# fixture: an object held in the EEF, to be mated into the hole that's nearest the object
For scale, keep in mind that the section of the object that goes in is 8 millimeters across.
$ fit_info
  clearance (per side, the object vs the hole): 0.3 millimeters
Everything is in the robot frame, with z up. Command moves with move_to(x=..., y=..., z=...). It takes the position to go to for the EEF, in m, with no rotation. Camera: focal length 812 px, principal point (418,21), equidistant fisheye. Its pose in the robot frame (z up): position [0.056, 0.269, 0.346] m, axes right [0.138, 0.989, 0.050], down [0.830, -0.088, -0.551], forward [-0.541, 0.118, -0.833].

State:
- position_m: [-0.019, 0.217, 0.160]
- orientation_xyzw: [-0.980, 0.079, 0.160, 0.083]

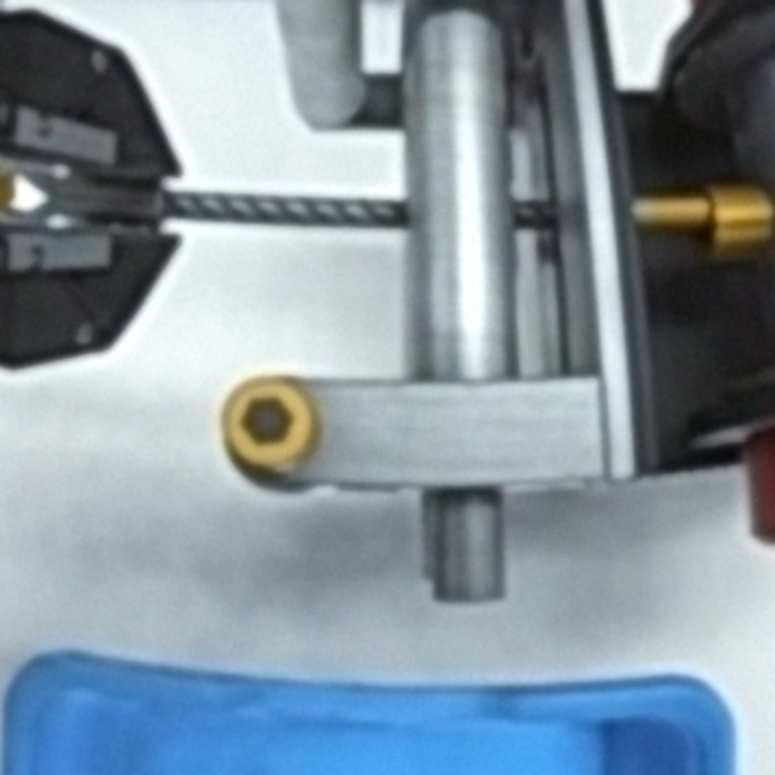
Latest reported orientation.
[-0.980, 0.079, 0.160, 0.083]
